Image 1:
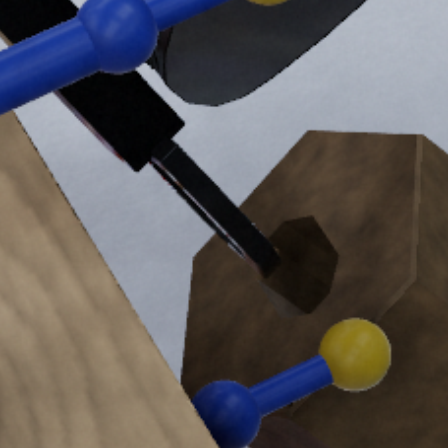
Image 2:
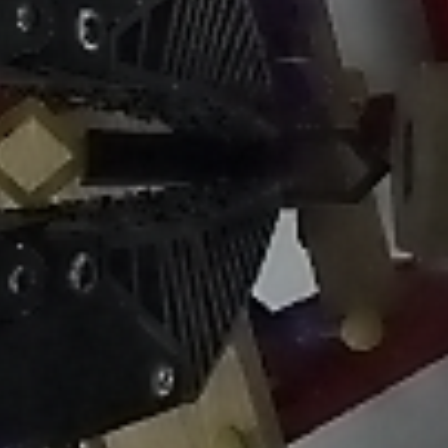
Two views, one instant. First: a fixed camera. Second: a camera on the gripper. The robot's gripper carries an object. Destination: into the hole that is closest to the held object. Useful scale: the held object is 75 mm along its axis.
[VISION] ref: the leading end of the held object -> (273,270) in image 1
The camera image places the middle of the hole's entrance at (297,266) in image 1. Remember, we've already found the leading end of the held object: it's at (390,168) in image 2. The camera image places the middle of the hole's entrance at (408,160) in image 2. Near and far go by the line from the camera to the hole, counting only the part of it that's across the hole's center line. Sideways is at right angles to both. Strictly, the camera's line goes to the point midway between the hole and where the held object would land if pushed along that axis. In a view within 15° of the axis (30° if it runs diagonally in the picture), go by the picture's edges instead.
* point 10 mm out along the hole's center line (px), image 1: (239,225)
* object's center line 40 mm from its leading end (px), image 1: (68,54)
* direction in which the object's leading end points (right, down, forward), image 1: [0.55, 0.62, 0.57]
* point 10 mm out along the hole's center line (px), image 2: (358,159)
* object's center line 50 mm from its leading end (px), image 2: (122,159)
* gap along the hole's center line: 0.32 cm
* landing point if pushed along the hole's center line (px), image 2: (406,168)
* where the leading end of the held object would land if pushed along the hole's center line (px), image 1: (292,283)
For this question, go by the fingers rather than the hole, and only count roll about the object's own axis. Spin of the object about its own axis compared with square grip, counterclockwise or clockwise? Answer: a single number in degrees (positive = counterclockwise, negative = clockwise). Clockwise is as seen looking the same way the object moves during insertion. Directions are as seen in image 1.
11
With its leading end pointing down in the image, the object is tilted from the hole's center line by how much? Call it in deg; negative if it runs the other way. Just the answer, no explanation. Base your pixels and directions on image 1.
9
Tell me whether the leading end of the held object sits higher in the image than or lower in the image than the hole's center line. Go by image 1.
lower
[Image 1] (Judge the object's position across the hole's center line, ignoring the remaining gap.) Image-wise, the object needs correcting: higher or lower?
Higher
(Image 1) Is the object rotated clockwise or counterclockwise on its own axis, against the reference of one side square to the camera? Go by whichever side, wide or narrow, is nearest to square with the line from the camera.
counterclockwise
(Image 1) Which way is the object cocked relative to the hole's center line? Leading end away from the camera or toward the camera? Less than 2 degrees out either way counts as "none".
none
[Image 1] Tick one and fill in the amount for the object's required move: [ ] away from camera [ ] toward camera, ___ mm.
Away from camera, 1.3 mm
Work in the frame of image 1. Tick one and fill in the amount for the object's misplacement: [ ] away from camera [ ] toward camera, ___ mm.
Toward camera, 1.3 mm
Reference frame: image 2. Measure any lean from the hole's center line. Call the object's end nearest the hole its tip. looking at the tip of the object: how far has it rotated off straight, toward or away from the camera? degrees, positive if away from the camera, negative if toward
+9°
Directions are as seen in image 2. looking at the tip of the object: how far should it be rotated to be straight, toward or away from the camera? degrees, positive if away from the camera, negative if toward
-9°
